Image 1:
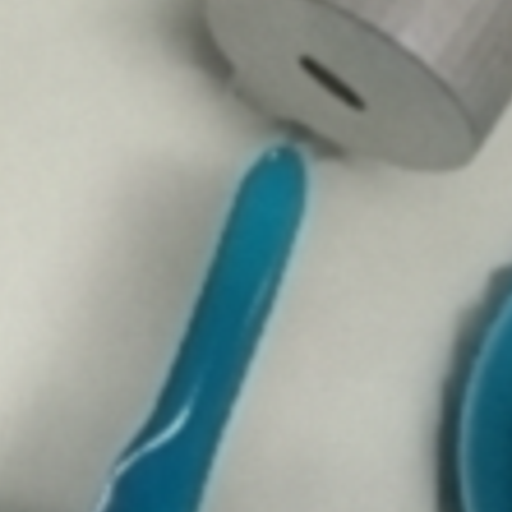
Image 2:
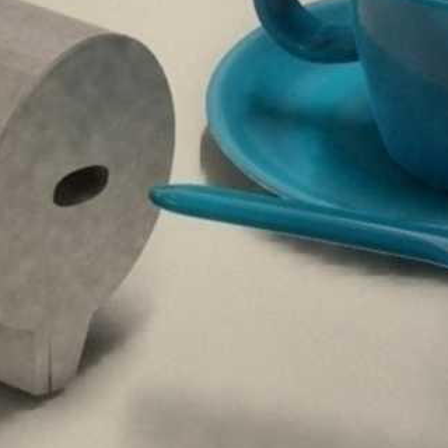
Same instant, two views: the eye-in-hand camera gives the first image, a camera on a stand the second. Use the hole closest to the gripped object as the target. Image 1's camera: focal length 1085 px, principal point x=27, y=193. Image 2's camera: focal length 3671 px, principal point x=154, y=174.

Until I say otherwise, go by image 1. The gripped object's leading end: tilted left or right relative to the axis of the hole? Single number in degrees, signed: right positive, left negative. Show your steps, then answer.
Leading end at x=289, y=149
50 mm back along its center line: x=183, y=435
If it were straight, that would be at x=118, y=400
The difference has a component of 73.2 px right
At about 6.45 px/mm, that's 73.2 / 6.45 = 11.3 mm
Its rear end leans asin(11.3 / 50) = 13° that way, so its leading end points left
So: -13
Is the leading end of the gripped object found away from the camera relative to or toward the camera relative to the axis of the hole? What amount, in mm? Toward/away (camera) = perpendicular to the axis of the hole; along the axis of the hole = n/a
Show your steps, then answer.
Image 1: leading end at x=289, y=149, hole at x=332, y=83
Image 2: leading end at x=152, y=192, hole at x=81, y=185
Let g be the gap along the axis, d the offset away from image 1's camera, and s the offset to the right in image 1
s ≈ 0.4 mm
In image 1 it looks 12.7 mm out along the axis: 0.93 g + 0.37 d = 12.7
In image 2 it looks -3.0 mm across the axis (down is positive): 0.71 d - 0.7 s = -3.0
Solving: g = 15.2 mm, d = -3.8 mm
So: toward, 3.8 mm
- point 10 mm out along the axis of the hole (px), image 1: x=300, y=129
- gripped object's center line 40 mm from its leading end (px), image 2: x=380, y=234
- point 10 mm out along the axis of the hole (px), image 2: x=128, y=203
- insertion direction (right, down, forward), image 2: [-0.79, -0.29, 0.54]
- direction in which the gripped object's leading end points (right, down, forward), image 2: [-0.90, -0.16, 0.39]
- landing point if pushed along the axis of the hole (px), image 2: x=80, y=166
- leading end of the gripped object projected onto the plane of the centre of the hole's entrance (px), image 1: x=339, y=77
